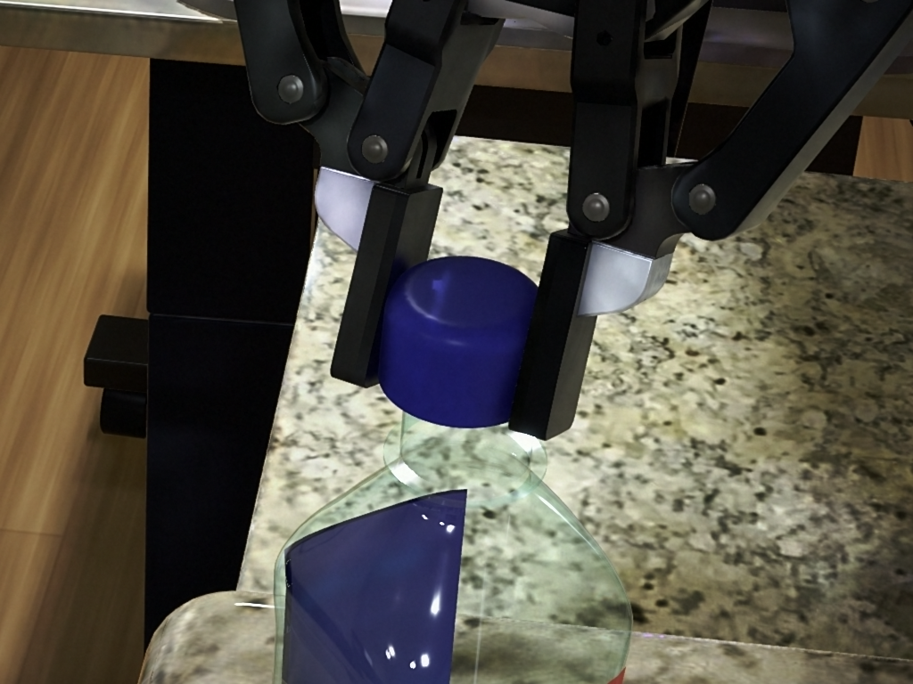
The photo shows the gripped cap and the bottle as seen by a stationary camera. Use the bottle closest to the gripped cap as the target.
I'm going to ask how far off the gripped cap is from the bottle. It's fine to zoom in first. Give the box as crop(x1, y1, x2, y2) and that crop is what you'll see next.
crop(300, 190, 610, 500)
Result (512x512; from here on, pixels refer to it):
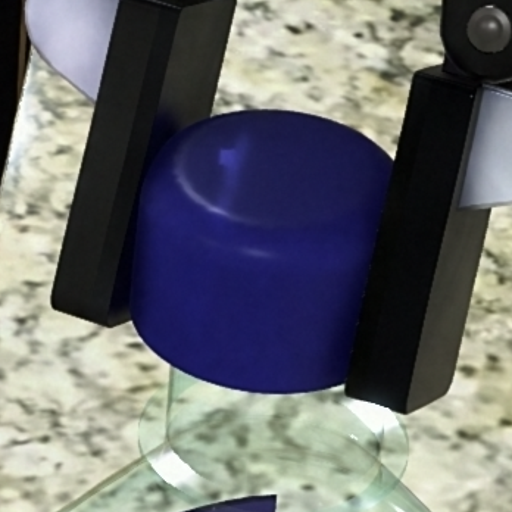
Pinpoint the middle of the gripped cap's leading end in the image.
(265, 314)
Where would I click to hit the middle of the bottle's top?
(282, 339)
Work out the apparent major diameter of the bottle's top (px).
222 px
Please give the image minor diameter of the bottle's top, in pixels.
127 px
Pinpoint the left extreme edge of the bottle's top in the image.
(171, 329)
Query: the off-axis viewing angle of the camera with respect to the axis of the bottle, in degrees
55°
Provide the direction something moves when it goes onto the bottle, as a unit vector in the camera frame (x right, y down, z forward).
[-0.07, 0.83, 0.56]
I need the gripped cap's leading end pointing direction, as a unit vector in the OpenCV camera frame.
[-0.08, 0.82, 0.57]
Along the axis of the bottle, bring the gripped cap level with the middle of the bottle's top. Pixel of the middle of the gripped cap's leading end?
(263, 345)
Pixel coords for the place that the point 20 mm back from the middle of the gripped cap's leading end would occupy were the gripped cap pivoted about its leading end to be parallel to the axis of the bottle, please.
(278, 167)
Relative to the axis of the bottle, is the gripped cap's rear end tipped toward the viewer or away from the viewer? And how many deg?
Toward, 1°
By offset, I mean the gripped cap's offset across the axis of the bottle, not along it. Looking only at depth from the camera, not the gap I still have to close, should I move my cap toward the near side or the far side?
Toward the far side.
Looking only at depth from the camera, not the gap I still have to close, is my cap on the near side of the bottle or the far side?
It's on the near side.
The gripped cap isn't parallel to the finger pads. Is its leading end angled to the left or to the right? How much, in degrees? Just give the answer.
0°
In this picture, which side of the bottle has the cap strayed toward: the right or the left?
It has strayed toward the left.
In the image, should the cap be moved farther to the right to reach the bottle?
Yes
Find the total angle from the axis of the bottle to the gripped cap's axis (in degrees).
1°
